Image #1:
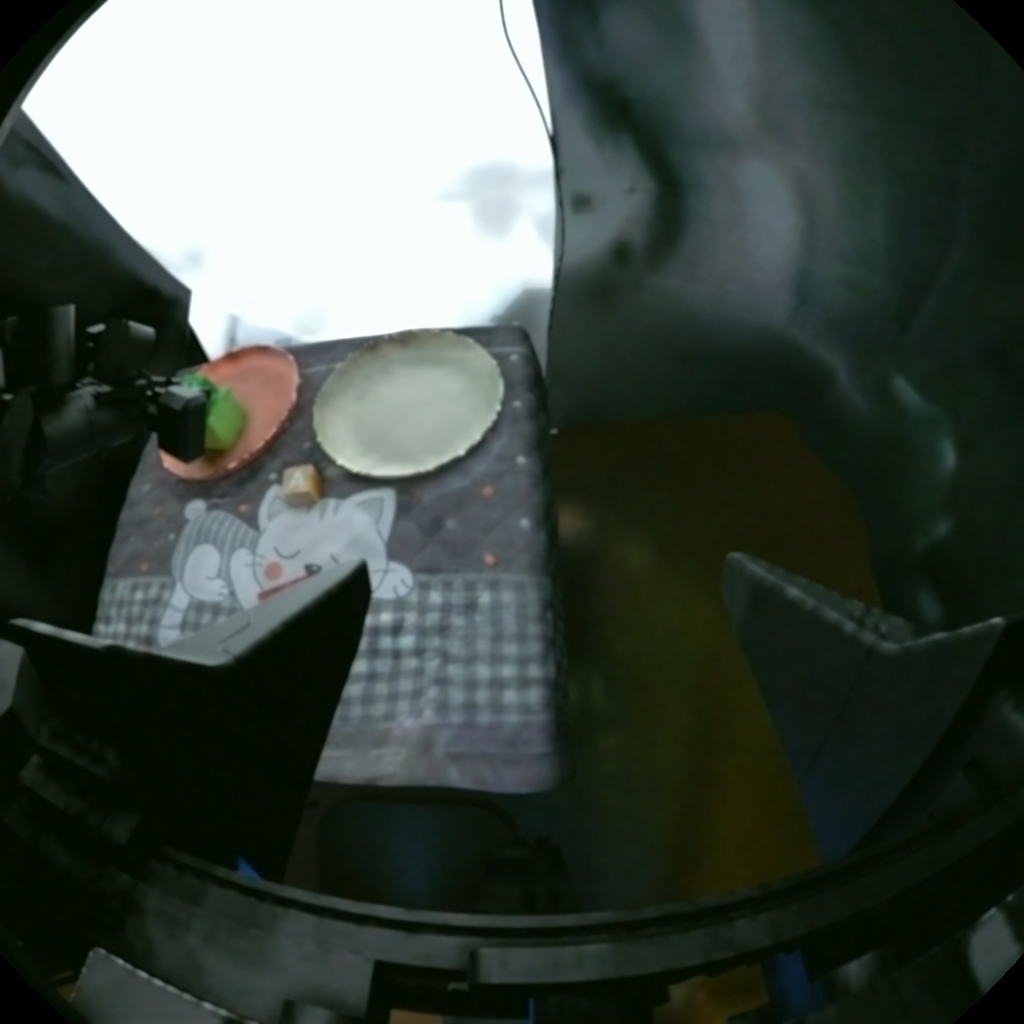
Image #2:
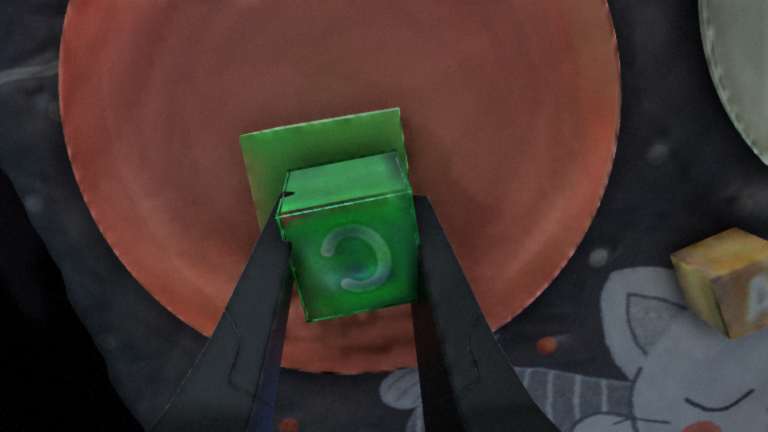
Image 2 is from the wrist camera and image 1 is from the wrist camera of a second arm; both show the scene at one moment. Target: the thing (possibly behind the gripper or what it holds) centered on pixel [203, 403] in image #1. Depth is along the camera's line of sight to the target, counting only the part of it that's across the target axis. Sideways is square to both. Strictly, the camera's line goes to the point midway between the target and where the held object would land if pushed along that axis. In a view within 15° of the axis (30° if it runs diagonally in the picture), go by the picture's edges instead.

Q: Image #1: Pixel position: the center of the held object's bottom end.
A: (204, 401)

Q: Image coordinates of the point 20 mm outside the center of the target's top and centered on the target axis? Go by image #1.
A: (194, 392)

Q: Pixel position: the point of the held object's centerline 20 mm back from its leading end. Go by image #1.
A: (194, 392)

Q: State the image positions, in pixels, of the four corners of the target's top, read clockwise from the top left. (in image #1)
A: (198, 386), (228, 386), (208, 422), (178, 421)

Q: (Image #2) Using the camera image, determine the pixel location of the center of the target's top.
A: (332, 202)

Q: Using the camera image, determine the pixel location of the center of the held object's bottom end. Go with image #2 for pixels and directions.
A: (352, 207)

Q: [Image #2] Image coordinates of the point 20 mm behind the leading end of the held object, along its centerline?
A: (354, 237)

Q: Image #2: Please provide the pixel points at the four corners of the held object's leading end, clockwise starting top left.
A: (286, 168), (396, 147), (411, 242), (312, 262)

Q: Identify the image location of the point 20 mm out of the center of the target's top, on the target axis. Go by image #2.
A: (324, 219)

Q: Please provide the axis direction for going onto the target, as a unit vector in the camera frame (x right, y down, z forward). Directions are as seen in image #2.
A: [0.02, -0.26, 0.97]

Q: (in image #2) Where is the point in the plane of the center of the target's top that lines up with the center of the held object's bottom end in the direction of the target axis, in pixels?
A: (353, 202)

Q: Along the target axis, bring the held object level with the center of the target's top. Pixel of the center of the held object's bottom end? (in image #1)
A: (206, 404)

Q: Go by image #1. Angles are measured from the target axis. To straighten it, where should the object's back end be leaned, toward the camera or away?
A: It should be leaned away from the camera.

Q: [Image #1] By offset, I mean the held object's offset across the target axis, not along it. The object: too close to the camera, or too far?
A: Too close

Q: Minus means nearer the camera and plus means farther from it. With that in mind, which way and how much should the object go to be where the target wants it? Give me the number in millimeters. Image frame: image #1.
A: +6.1 mm

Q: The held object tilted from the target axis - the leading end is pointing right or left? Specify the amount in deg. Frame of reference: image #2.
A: 6 degrees left

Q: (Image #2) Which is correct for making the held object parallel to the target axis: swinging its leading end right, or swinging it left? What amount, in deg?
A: 6 degrees right

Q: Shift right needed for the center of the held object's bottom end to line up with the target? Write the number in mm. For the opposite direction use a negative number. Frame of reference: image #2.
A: -6.6
